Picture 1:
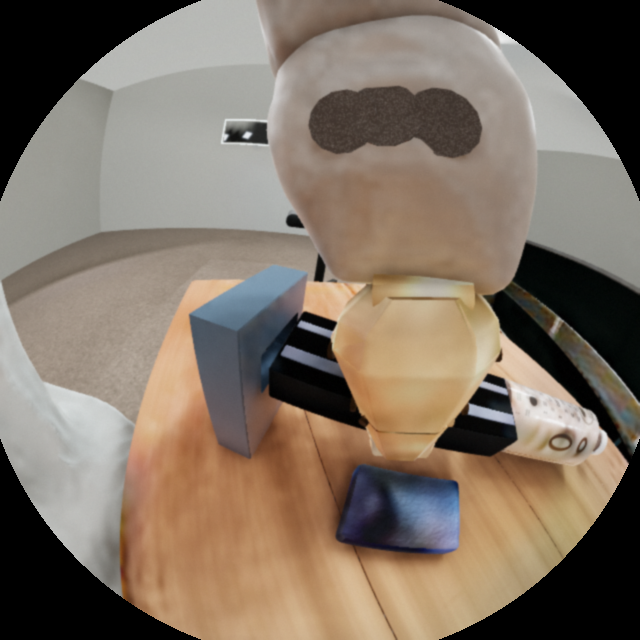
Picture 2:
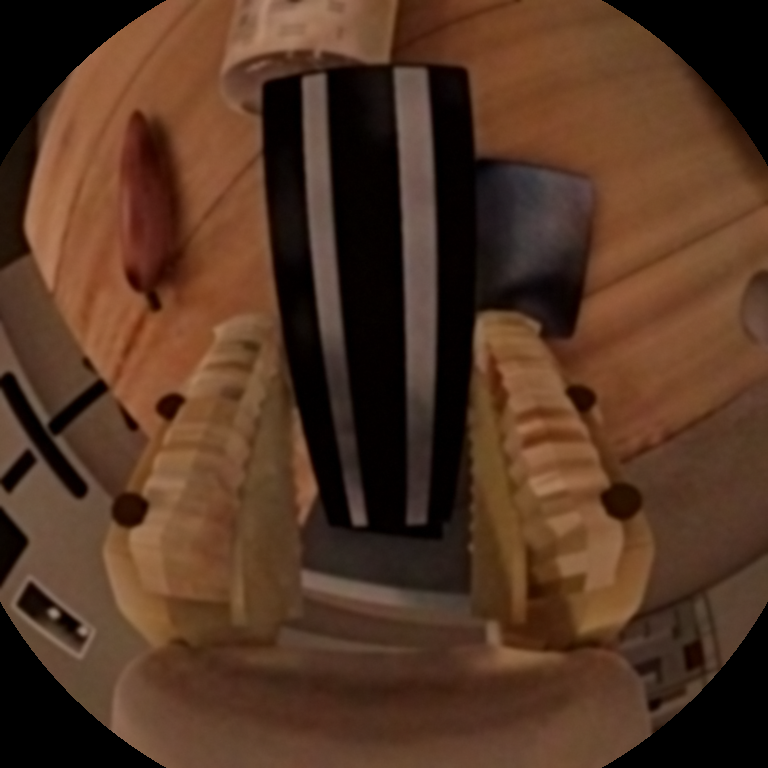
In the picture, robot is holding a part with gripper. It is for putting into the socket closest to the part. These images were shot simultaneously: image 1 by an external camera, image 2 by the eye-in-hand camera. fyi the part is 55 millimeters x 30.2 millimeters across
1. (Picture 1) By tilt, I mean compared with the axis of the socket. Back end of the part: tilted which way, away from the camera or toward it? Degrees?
Away from the camera, 3°
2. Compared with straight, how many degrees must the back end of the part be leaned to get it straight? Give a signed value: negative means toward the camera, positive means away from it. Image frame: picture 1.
-3°
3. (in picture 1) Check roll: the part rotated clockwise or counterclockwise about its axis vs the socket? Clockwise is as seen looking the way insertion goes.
counterclockwise
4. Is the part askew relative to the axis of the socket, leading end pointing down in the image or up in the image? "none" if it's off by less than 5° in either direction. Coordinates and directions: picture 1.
none
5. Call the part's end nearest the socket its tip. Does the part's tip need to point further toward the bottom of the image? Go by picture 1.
Yes
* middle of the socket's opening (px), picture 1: (281, 349)
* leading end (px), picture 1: (286, 351)
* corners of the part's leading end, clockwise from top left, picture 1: (303, 309), (298, 339), (267, 396), (267, 368)
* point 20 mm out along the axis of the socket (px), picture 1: (310, 358)
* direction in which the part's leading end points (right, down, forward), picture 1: [-0.94, -0.32, 0.12]
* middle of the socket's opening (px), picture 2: (389, 507)
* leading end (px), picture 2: (389, 503)
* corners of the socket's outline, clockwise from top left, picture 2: (343, 476), (448, 488), (444, 540), (325, 524)
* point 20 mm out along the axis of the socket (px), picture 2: (387, 481)
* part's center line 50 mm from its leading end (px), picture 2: (384, 417)
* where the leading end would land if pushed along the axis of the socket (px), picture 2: (389, 507)
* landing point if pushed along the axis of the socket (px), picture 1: (280, 349)
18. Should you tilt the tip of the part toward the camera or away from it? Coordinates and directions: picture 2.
away
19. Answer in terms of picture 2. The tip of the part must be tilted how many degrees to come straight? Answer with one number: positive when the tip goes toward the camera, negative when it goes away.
-4°
